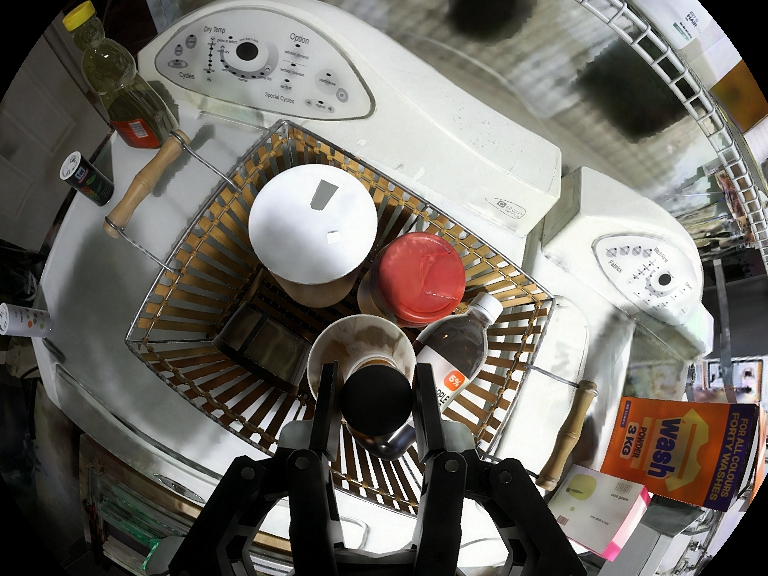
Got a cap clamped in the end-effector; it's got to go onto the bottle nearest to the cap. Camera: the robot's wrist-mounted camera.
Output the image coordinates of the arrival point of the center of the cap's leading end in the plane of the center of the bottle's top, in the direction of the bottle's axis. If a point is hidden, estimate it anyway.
(375, 394)

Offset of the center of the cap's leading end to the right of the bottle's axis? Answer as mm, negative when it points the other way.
-0.4

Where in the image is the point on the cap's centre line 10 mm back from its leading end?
(377, 399)

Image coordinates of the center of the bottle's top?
(376, 384)

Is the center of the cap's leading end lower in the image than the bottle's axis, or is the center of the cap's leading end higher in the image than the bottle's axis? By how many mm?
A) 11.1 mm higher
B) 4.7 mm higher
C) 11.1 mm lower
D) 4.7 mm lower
D

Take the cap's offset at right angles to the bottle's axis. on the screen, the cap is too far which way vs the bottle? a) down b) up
a

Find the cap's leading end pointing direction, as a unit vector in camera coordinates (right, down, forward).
[0.01, 0.24, 0.97]

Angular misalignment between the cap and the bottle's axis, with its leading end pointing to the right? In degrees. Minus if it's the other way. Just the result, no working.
13

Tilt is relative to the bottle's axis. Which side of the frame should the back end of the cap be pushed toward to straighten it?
Right

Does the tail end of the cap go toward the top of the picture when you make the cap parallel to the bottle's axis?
No

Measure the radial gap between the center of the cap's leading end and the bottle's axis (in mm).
4.7 mm
